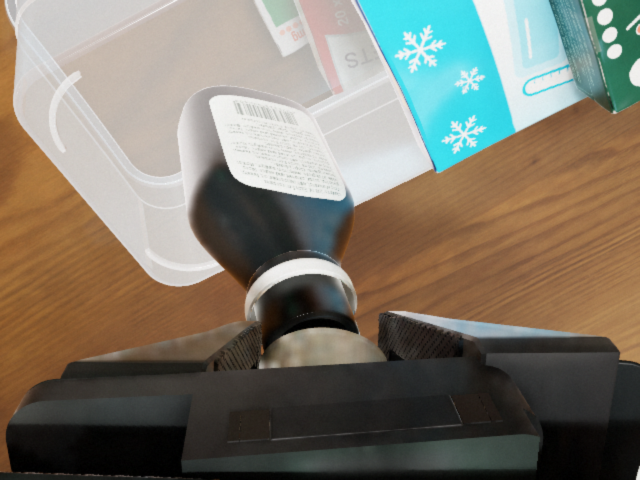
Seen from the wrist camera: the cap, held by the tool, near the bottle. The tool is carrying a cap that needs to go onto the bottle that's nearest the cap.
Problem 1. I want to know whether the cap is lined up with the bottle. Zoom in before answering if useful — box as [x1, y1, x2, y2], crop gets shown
[190, 240, 420, 470]
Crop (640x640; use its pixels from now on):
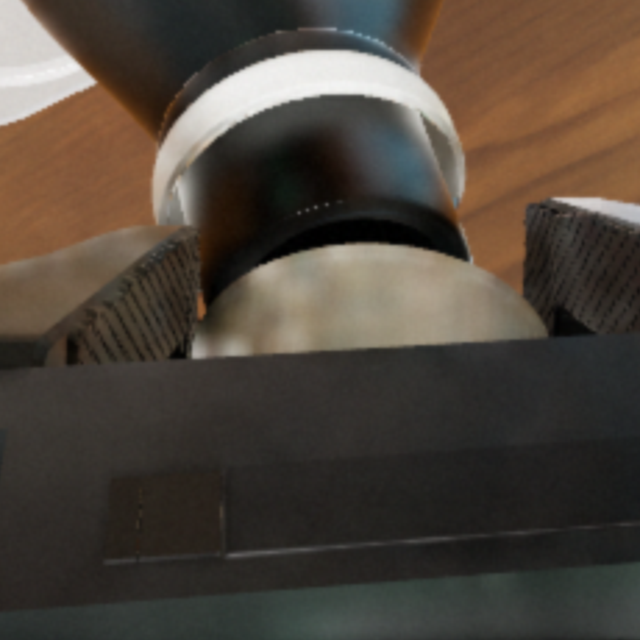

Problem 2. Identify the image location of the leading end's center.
(372, 361)

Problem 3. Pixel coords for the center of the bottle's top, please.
(342, 297)

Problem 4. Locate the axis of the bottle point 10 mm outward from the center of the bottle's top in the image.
(367, 380)

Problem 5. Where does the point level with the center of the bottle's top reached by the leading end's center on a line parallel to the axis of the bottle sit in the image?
(341, 261)

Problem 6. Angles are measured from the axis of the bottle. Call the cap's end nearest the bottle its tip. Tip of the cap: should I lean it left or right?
Left.

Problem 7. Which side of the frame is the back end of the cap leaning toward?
Left

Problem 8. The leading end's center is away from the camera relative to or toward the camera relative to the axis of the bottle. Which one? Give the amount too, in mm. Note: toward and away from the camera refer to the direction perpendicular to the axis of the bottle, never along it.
toward, 5 mm

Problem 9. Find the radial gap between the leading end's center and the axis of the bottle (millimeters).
5 mm
